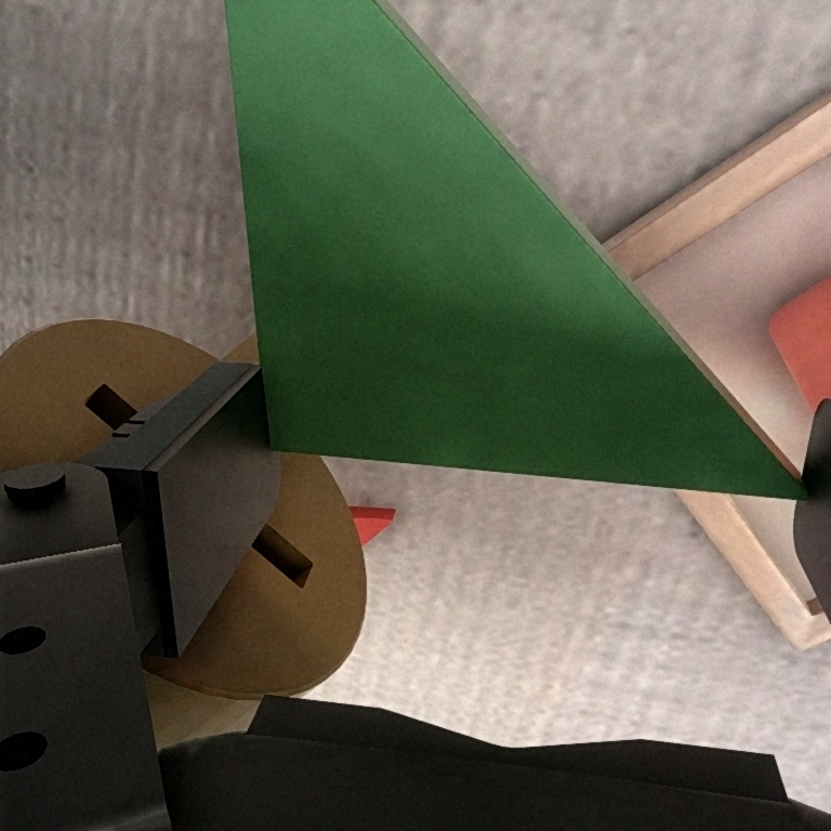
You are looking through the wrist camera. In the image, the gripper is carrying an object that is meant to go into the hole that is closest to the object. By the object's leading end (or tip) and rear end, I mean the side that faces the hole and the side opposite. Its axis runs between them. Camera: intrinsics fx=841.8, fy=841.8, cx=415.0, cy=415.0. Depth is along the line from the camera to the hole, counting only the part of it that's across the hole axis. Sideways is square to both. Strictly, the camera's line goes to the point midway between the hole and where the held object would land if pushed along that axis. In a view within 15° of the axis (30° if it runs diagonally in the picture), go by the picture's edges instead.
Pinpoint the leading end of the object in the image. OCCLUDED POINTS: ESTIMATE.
(274, 439)
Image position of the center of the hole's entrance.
(204, 487)
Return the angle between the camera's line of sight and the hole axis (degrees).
53 deg
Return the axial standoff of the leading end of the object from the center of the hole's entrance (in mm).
17.2 mm
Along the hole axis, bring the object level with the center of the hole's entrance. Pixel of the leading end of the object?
(202, 506)
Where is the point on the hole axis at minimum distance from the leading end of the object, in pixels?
(275, 421)
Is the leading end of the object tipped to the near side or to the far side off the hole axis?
far side
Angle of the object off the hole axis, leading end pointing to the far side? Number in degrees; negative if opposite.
4
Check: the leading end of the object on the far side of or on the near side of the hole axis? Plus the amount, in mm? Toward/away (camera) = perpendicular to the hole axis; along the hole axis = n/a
near side, 3.6 mm
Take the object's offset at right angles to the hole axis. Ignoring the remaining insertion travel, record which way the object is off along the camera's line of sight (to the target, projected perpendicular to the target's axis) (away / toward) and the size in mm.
Toward, 3.6 mm
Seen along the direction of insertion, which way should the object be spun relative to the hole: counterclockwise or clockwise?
It should be spun clockwise.
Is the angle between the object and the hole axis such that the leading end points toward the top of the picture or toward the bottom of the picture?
up
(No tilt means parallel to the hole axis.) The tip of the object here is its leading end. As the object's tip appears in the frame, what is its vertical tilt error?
Tip tilted up
